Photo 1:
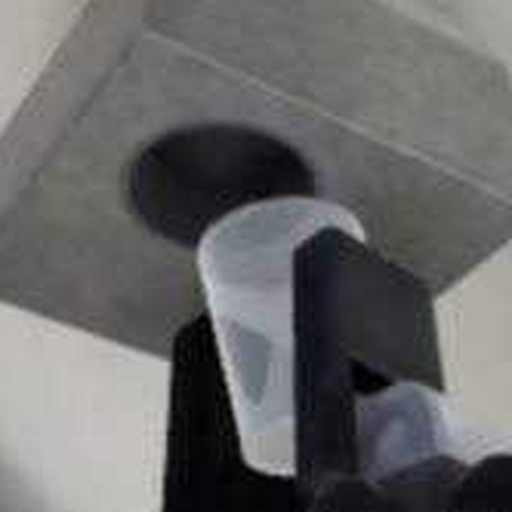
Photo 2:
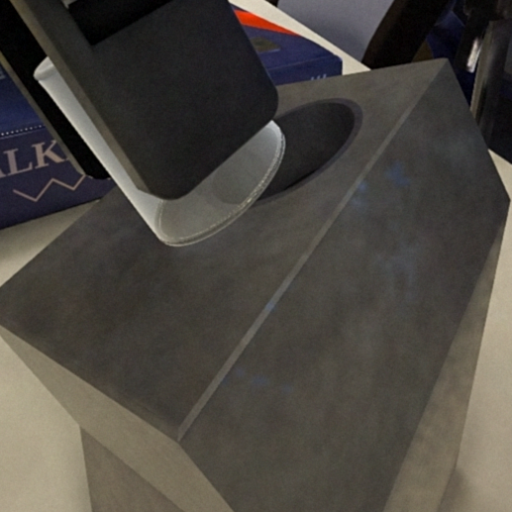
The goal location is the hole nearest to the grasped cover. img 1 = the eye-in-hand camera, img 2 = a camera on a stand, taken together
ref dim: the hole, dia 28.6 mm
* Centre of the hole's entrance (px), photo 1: [221, 191]
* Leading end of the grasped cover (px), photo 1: [280, 245]
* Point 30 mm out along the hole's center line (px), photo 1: [213, 369]
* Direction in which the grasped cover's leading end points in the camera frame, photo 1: [-0.09, -0.70, 0.71]
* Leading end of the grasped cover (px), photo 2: [220, 179]
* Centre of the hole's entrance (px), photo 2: [282, 148]
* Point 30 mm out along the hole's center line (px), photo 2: [196, 1]
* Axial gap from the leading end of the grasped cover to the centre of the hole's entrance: 3 mm
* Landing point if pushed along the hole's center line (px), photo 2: [230, 195]
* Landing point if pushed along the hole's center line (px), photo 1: [280, 228]
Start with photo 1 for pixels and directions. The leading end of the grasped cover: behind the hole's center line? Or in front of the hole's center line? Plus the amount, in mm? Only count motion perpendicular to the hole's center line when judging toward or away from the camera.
9 mm behind
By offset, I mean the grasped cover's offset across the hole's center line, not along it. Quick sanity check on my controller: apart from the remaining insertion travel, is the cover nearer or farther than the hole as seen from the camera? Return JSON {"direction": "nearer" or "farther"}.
{"direction": "farther"}
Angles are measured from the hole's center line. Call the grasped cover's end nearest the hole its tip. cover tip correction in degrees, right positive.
7
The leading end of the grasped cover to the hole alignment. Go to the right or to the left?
Left
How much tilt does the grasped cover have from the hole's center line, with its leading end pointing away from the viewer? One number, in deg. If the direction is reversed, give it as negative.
-5
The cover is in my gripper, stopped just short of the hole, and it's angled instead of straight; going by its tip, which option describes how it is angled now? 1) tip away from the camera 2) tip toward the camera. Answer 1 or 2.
2
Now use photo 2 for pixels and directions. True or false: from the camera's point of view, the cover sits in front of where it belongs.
True
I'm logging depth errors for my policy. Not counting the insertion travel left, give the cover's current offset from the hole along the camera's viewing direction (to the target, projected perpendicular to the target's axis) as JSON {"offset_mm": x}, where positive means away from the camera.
{"offset_mm": -5}
